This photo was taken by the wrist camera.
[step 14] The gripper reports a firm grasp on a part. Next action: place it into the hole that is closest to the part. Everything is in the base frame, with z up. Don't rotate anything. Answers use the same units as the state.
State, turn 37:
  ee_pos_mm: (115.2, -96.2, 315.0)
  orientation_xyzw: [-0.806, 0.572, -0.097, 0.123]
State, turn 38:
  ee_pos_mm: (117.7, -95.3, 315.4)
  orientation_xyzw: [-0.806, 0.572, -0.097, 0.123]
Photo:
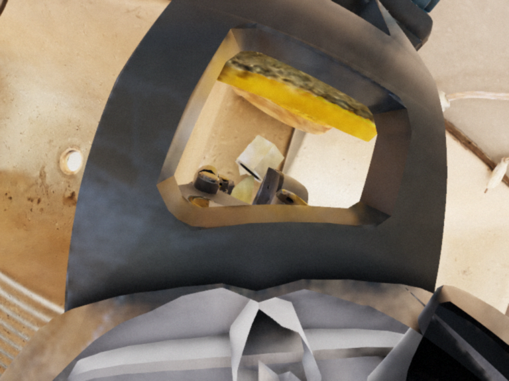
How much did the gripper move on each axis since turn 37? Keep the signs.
(2.5, 0.9, 0.4)
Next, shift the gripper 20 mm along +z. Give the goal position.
(117.7, -95.3, 335.4)
